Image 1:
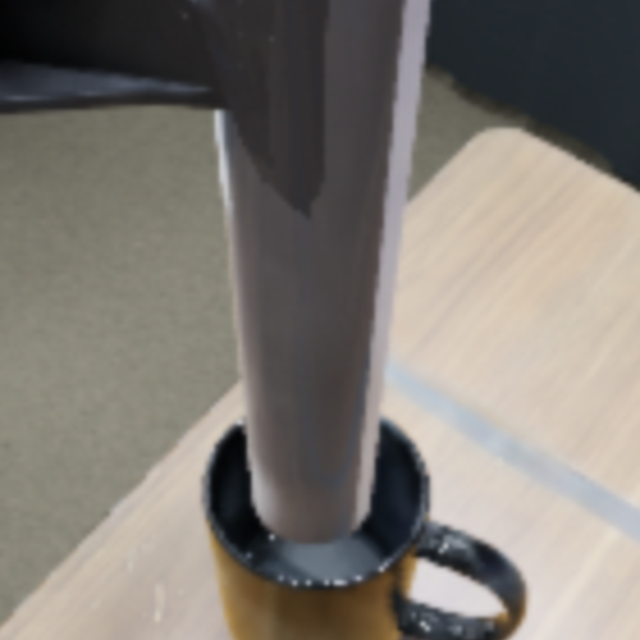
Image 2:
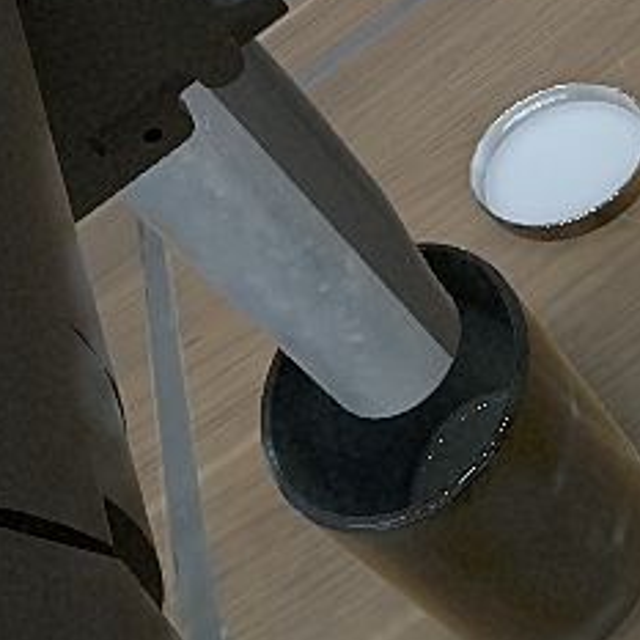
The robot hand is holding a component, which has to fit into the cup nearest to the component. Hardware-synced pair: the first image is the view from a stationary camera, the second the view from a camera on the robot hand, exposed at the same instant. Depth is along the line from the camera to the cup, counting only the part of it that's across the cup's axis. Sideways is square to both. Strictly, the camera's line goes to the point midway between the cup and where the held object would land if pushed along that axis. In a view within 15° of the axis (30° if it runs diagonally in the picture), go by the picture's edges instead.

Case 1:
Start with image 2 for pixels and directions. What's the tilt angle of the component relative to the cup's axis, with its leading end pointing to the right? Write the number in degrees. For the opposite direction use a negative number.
0.1
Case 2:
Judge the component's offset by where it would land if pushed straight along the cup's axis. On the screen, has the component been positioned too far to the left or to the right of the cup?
It has been positioned too far to the right.
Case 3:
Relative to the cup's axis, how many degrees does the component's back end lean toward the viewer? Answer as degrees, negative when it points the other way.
0.0
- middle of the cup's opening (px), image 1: (317, 486)
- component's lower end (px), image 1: (312, 496)
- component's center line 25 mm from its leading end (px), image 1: (312, 458)
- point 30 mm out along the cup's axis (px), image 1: (318, 440)
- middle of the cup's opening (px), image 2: (382, 368)
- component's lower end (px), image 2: (393, 345)
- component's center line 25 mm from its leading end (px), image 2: (350, 300)
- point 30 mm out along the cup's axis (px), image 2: (330, 313)
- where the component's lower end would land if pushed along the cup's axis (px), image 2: (397, 350)
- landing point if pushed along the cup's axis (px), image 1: (312, 500)
